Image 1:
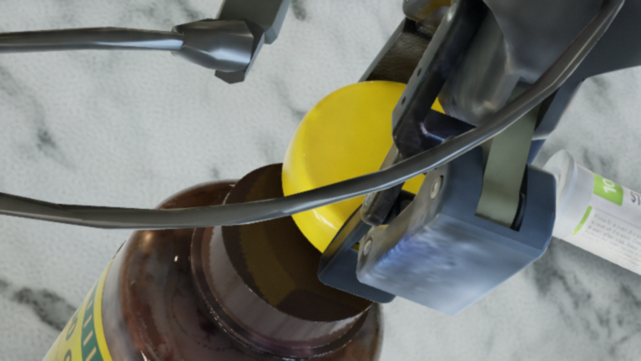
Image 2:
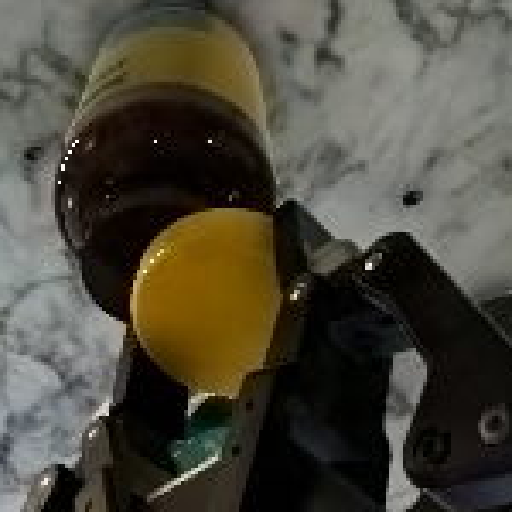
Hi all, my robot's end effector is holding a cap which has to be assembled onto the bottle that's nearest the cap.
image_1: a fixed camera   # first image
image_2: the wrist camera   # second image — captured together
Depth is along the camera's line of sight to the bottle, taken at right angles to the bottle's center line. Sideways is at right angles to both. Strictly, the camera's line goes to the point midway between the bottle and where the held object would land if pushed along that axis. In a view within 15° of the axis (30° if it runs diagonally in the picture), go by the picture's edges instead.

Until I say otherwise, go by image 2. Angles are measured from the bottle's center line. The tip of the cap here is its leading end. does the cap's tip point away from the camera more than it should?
yes

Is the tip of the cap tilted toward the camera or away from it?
away

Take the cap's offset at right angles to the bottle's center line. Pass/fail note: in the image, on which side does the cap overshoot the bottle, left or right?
Right

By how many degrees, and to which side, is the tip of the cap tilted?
6.9° to the right

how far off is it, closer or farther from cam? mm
closer, 1.3 mm

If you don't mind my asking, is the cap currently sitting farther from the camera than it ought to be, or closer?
closer
